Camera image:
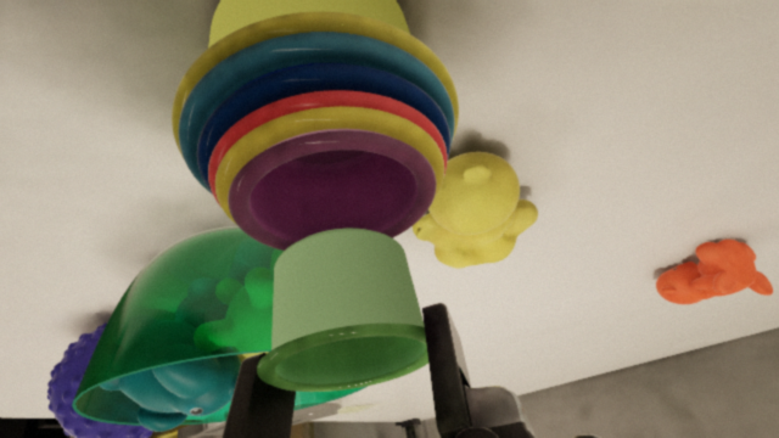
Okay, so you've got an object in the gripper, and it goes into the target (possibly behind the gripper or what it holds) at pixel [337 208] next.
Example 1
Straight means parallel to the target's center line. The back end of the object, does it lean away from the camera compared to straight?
No
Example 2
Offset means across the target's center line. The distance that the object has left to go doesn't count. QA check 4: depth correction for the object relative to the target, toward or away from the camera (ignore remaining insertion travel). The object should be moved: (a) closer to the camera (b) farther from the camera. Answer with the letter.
a
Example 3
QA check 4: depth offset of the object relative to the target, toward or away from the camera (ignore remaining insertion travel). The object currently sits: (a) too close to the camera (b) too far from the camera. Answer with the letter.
b
